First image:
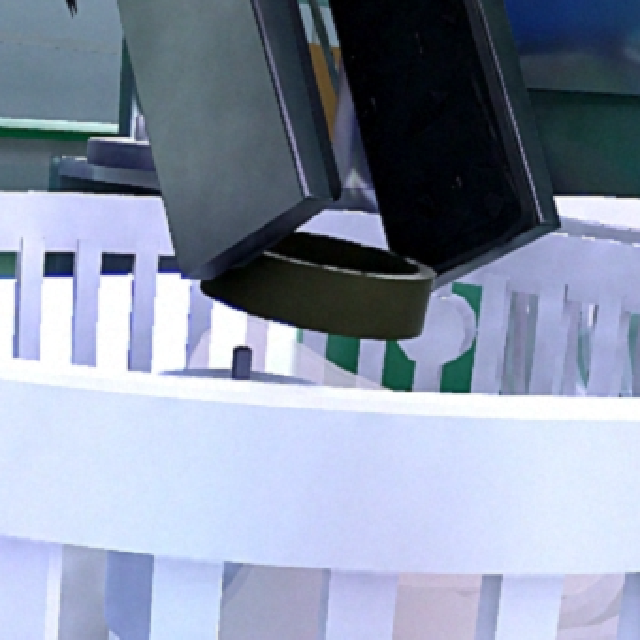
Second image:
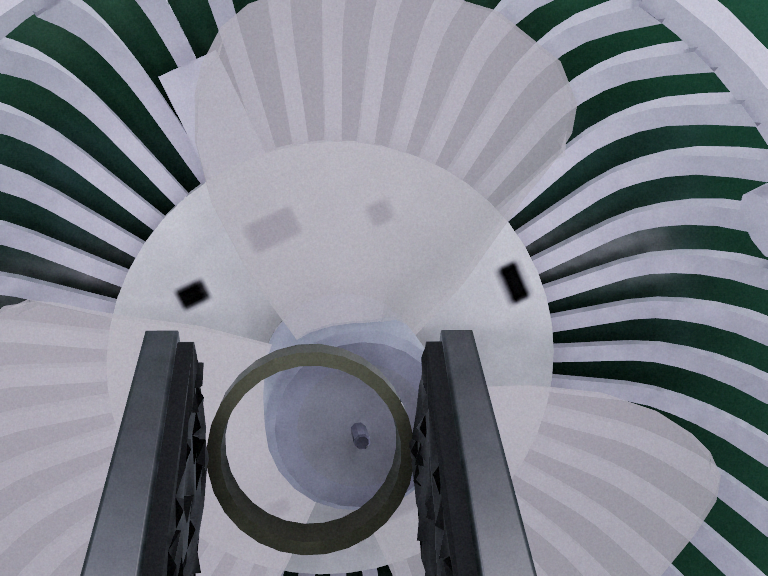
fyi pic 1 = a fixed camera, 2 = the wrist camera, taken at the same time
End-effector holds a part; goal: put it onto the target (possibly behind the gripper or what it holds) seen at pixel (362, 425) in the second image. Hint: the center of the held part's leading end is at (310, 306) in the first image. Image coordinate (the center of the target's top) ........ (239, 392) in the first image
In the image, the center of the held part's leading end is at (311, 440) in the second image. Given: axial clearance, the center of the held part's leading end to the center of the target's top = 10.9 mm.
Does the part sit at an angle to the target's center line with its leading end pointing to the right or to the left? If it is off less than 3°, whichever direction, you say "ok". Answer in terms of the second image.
ok
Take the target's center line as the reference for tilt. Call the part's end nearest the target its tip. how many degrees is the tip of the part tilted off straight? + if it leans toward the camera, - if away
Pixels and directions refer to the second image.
-7°
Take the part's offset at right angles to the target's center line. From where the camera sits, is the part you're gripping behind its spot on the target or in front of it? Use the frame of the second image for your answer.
In front
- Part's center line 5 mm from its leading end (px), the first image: (318, 268)
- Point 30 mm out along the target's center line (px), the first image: (257, 151)
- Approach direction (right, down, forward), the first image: [-0.07, 0.99, 0.15]
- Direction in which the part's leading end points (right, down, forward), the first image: [-0.18, 0.96, 0.20]
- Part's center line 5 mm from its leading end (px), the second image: (311, 450)
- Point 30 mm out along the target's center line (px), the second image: (390, 507)
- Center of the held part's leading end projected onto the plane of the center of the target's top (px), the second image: (306, 415)
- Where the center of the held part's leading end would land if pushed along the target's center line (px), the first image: (303, 390)
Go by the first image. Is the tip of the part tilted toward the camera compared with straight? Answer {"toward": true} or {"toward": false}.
{"toward": false}
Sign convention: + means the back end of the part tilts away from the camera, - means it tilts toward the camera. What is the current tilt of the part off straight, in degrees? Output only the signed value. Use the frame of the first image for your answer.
-2
